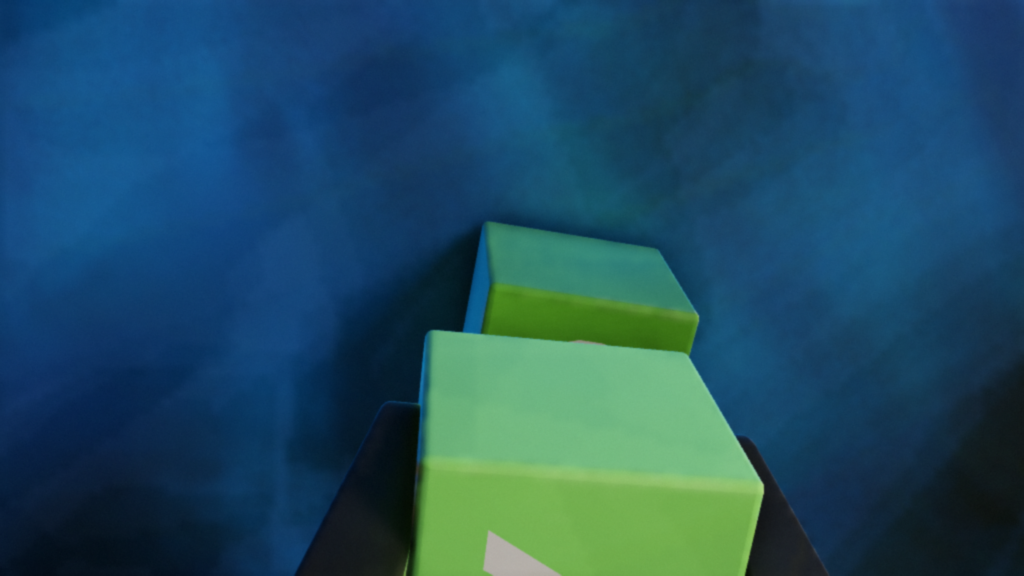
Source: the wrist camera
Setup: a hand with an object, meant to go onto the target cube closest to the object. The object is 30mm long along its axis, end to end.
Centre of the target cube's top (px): (575, 396)
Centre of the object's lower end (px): (541, 456)
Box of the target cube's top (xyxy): [453, 283, 703, 500]
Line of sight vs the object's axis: 29°
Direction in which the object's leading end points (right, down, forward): [-0.06, -0.33, 0.94]
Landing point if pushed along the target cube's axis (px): (526, 365)
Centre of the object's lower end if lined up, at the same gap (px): (599, 492)
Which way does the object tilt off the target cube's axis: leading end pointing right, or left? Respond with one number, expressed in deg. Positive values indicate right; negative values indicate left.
-1
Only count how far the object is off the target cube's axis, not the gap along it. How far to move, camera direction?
6.3 mm away from the camera.
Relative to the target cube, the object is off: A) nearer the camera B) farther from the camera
A
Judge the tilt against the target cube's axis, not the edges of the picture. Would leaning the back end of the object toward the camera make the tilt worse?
Yes
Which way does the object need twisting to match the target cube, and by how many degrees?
Clockwise, 4°
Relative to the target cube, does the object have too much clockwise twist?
No.
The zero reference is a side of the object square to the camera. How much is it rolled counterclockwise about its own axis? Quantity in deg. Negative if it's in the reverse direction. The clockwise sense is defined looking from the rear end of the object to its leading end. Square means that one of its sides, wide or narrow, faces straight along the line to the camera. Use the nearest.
-17
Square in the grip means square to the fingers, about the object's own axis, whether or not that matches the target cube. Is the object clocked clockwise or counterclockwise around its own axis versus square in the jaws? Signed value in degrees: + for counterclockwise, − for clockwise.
1
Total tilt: 2°
